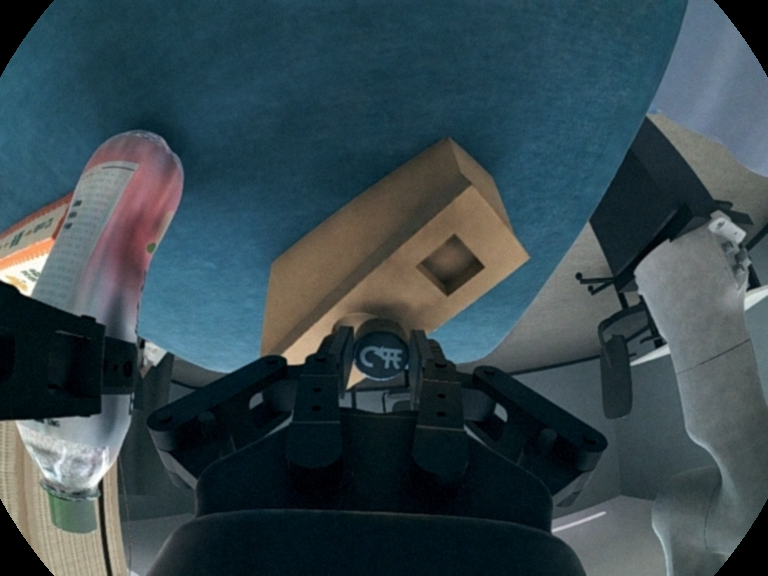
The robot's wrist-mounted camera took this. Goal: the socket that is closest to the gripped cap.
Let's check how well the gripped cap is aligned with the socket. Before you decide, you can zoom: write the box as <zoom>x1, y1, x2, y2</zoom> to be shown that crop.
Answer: <zoom>280, 220, 460, 400</zoom>
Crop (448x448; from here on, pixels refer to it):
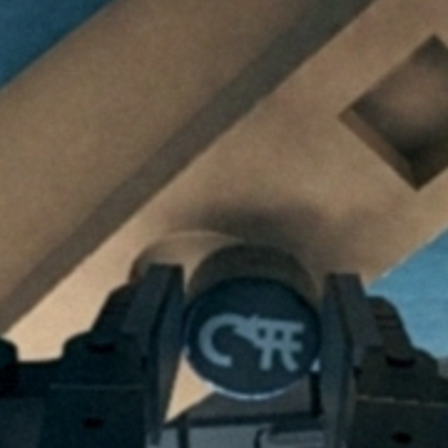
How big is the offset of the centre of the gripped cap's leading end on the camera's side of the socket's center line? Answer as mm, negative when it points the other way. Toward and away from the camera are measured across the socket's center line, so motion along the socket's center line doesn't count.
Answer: 2.7
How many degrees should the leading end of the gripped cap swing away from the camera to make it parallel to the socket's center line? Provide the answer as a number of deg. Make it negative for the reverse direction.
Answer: -16.8
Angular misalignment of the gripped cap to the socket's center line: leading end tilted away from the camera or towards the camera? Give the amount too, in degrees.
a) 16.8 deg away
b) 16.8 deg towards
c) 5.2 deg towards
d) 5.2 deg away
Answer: a
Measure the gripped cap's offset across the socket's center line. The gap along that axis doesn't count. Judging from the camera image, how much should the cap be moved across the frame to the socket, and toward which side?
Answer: 11.2 mm toward the left
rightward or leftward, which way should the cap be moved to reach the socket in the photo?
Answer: leftward
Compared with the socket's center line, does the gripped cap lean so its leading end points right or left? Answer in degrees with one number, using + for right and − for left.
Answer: 0.9
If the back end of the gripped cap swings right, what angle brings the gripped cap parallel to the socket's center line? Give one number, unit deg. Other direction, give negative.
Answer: 0.9
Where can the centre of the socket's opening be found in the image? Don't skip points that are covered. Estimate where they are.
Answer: (204, 291)
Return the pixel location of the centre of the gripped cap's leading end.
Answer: (252, 301)
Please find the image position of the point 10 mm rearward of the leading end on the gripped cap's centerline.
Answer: (251, 322)
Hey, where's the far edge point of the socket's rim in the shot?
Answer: (201, 344)
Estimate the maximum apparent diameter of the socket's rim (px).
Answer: 155
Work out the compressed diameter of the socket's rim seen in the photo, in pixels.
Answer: 113
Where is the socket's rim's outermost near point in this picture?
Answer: (207, 230)
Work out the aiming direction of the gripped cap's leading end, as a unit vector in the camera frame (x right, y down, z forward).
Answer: [0.01, -0.28, 0.96]
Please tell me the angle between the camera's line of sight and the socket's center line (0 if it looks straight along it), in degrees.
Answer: 42.8
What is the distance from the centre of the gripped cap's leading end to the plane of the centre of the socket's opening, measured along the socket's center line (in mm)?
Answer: 5.1
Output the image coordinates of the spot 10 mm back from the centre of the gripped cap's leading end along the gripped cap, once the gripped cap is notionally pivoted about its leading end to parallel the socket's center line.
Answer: (251, 333)
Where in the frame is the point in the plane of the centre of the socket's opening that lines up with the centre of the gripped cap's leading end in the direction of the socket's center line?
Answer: (252, 286)
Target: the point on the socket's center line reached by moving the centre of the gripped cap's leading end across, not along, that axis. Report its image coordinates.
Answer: (202, 306)
